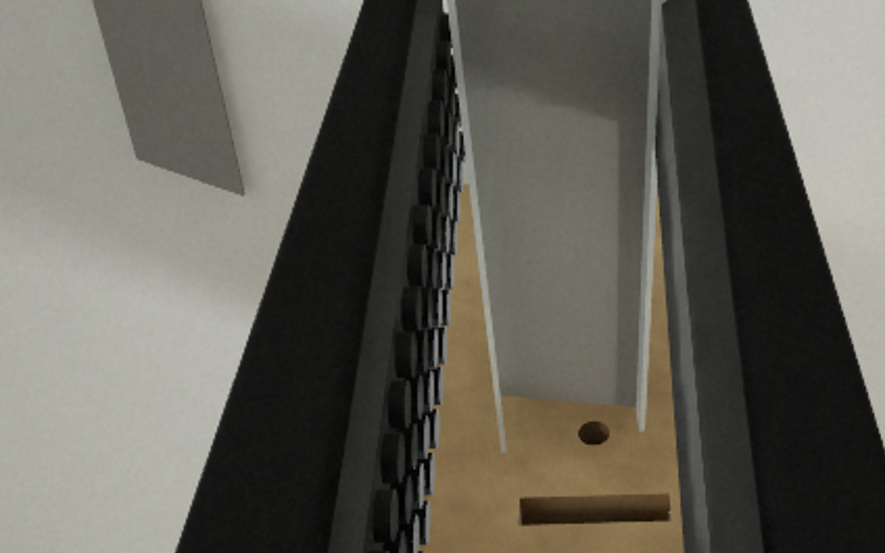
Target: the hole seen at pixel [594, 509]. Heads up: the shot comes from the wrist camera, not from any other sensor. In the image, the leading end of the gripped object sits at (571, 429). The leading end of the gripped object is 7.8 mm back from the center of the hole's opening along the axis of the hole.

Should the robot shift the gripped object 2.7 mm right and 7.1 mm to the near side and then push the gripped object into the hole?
Not yet. Tilt the gripped object's tail end 13.7° to the far side, pivoting on its leading end. Turn it 8.3° clockwise, as seen from its tail end. Then make that move, and slide it straight in.
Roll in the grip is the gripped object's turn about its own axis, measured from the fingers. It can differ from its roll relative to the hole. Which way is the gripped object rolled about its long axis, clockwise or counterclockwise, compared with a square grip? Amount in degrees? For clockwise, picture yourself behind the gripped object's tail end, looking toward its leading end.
8.3° counterclockwise
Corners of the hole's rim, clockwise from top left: (519, 497), (669, 493), (671, 520), (518, 525)
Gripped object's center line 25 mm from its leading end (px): (568, 325)
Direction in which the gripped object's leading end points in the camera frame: [-0.01, 0.69, 0.72]
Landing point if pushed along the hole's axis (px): (573, 468)
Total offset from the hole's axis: 7.6 mm
